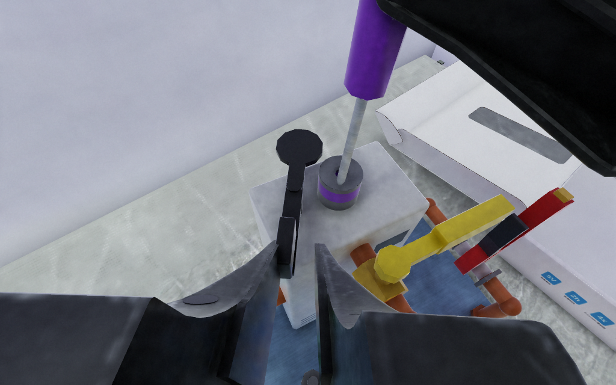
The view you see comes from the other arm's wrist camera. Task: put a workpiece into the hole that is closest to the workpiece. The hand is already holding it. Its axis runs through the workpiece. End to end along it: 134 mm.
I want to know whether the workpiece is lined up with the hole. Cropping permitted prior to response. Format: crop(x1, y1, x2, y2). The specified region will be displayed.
crop(290, 140, 390, 240)
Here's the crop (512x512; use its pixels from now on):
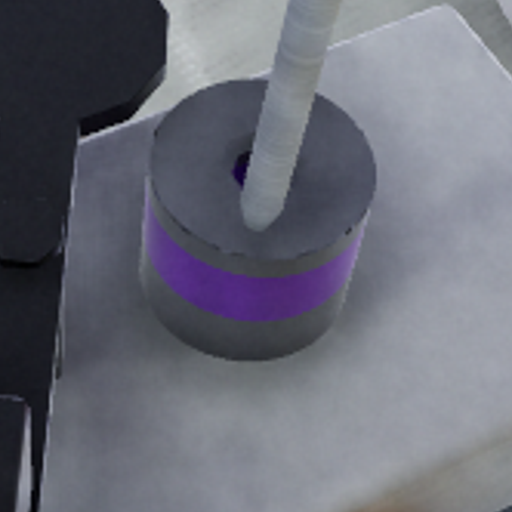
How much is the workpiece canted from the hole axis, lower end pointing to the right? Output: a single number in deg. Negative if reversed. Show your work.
Lower end at (256, 222)
30 mm back along its center line: (300, 56)
If it were straight, that would be at (286, 53)
The difference has a component of 13.9 px to the right
At about 9.84 px/mm, that's 13.9 / 9.84 = 1.4 mm
Its tail end leans asin(1.4 / 30) = 3° that way, so its lower end points to the left
Answer: -3
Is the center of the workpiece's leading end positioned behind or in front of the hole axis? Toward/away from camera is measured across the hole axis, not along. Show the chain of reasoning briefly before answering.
Lower end at (256, 222), hole at (262, 164)
Gap along the axis ≈ 0.9 mm
Pushed straight in, it lands at (255, 226)
Its miss has a component of 63.0 px toward the viewer
Scale that way ≈ 6.64 px/mm
Offset = 63.0 / 6.64 = 9.5 mm
Answer: in front
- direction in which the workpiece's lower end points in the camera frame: [-0.06, 0.54, 0.84]
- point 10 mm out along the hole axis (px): (271, 111)
